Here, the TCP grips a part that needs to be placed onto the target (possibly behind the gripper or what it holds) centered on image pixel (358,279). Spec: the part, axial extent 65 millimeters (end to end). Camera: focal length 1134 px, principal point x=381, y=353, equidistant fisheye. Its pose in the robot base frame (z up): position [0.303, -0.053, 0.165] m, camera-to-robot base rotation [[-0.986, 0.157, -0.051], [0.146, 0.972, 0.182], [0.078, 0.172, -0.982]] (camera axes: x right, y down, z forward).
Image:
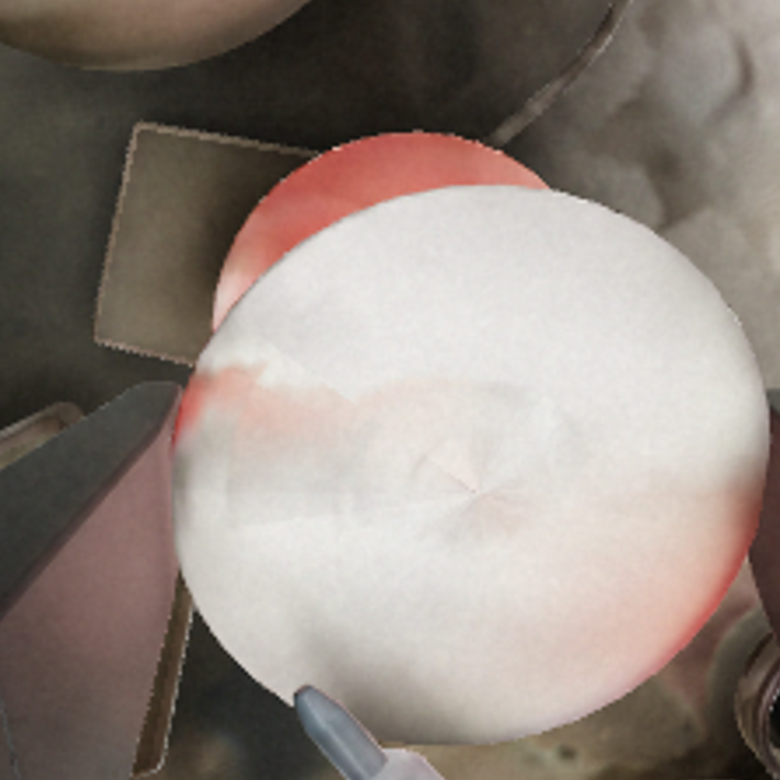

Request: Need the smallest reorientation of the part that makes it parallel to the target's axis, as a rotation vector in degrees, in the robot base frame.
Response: [5, -2, 0]
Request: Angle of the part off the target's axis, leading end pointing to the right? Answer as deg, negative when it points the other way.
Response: 1
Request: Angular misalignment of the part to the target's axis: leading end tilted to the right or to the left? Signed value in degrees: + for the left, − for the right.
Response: -1
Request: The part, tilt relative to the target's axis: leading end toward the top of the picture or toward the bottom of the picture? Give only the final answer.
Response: up
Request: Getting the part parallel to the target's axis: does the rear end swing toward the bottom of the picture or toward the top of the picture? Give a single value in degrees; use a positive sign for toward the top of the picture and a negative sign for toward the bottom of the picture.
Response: 5
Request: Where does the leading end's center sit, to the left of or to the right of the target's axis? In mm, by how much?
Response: 7 mm right
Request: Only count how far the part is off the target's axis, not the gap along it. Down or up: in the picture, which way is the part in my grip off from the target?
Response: down
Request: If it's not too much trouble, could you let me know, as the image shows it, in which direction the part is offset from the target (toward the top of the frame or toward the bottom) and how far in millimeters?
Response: Toward the bottom of the frame, 5 mm
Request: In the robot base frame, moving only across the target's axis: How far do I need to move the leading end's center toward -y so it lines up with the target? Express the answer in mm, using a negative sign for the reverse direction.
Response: 6
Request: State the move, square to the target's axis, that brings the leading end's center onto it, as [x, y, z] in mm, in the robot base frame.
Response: [5.9, -6.4, 0.0]
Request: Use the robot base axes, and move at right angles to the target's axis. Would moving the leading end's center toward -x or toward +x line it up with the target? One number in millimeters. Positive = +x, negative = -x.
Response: 6
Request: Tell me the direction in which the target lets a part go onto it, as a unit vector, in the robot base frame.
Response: [0.00, 0.00, -1.00]
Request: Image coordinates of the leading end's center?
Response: x=407, y=323
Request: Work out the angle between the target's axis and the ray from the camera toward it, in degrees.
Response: 7
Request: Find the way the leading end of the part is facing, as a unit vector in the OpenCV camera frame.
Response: [-0.06, -0.26, 0.96]
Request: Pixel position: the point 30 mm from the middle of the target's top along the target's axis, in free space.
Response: x=371, y=305
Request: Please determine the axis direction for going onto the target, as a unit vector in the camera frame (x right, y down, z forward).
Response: [-0.08, -0.17, 0.98]
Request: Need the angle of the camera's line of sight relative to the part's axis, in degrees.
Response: 15
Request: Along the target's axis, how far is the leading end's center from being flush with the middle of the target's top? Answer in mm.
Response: Hard to tell when looking along the axis: probably 0 to 13 mm. A side view would help.
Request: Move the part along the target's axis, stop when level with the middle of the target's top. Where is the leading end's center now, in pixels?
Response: x=402, y=315
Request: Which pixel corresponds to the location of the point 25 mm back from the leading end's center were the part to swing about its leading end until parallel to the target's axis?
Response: x=428, y=352
